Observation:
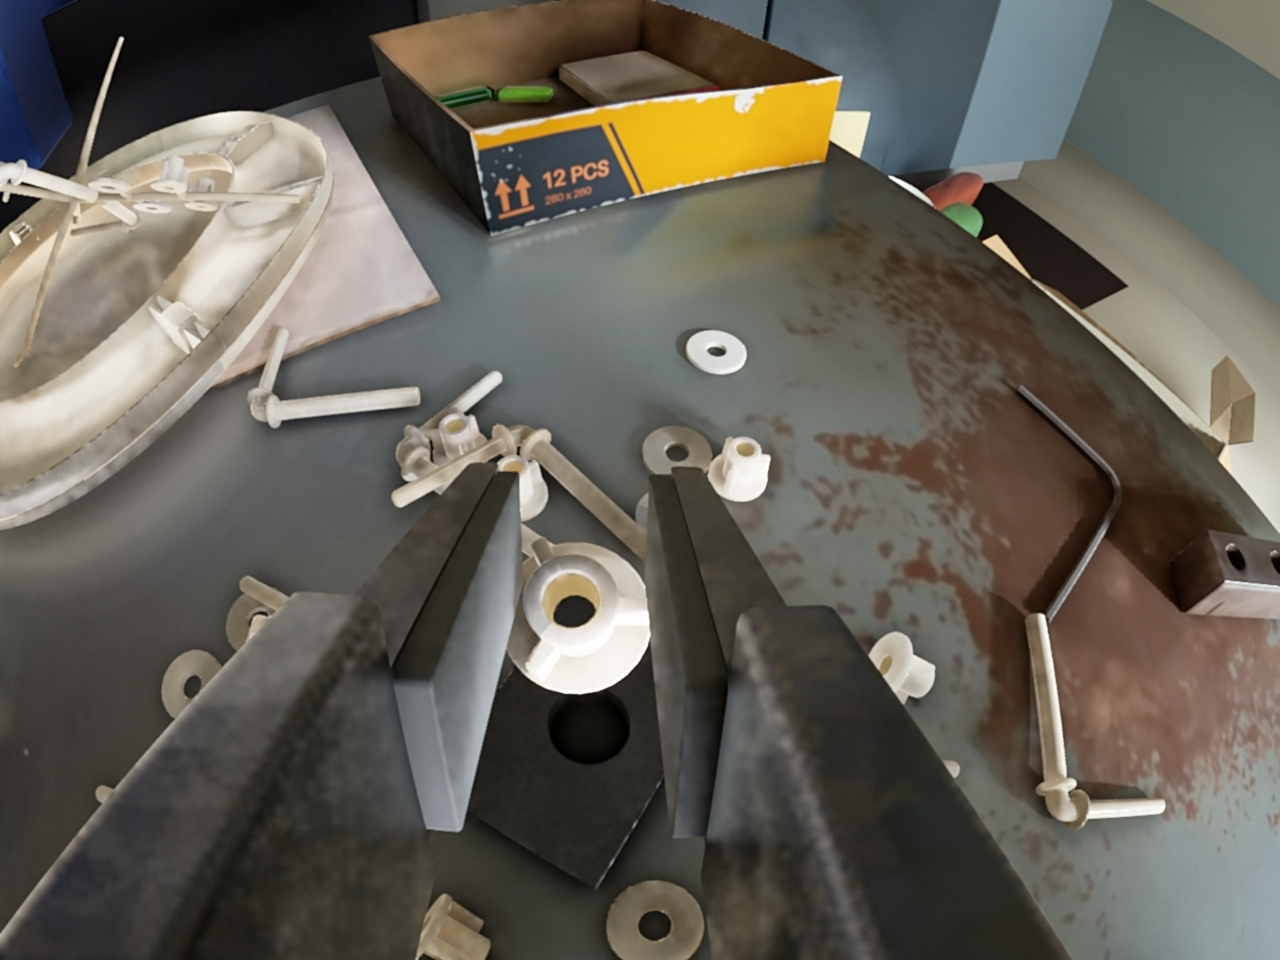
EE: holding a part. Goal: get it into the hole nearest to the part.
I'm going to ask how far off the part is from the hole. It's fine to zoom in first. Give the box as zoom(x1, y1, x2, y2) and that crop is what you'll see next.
zoom(360, 440, 860, 940)
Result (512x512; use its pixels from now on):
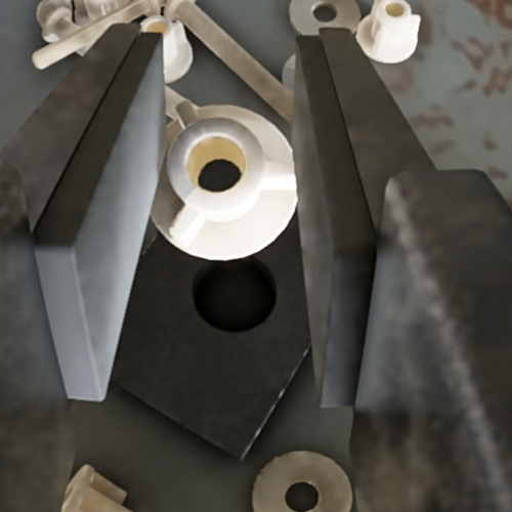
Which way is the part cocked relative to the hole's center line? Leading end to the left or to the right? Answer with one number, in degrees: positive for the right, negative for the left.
-1
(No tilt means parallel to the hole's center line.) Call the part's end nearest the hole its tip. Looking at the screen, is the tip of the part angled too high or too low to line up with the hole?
Too high
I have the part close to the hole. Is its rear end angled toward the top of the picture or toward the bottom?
Bottom
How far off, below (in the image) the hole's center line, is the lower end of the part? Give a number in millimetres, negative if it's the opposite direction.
8
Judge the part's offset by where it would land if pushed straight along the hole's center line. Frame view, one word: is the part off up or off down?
down
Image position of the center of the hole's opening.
(234, 291)
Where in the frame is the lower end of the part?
(220, 182)
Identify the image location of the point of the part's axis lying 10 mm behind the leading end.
(218, 173)
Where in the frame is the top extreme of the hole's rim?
(235, 251)
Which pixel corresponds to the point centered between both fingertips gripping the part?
(229, 91)
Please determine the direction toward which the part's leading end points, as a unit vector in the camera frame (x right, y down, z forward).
[-0.07, 0.34, 0.94]
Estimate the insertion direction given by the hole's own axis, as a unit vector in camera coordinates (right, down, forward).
[-0.05, 0.60, 0.80]
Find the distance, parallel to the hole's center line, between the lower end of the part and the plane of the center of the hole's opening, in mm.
Unclear when looking along the axis: about 84 to 104 mm. A look from the side would settle it.
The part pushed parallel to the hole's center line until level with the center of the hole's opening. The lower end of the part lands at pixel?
(234, 316)
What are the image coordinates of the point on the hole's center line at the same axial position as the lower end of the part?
(221, 139)
